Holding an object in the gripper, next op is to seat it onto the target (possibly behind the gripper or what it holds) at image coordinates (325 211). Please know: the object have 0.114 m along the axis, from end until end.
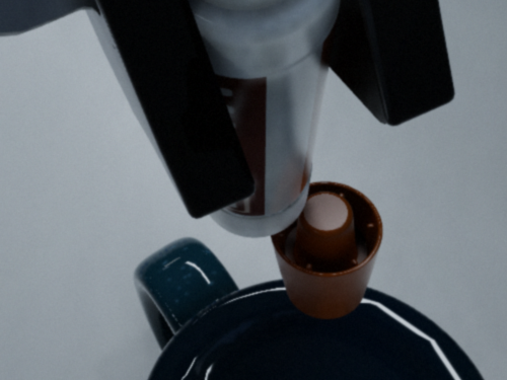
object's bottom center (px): (253, 186)
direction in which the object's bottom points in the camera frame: [0.24, 0.26, 0.93]
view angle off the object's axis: 13°
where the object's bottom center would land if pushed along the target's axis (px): (254, 197)
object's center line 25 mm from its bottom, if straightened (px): (244, 103)
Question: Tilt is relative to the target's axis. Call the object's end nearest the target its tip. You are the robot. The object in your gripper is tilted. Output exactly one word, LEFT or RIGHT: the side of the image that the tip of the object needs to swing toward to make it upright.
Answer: RIGHT
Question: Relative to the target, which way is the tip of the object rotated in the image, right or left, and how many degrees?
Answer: Left, 2 degrees
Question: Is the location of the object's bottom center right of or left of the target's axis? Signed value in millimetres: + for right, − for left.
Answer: -12
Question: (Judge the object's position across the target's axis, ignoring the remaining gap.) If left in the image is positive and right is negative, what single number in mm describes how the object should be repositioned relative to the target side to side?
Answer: -12 mm
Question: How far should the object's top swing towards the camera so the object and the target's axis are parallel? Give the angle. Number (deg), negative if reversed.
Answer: -17
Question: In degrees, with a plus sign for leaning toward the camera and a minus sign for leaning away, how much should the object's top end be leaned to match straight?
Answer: -17°
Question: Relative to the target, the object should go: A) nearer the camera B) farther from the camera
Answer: A
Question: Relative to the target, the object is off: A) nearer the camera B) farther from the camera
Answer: B
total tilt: 17°
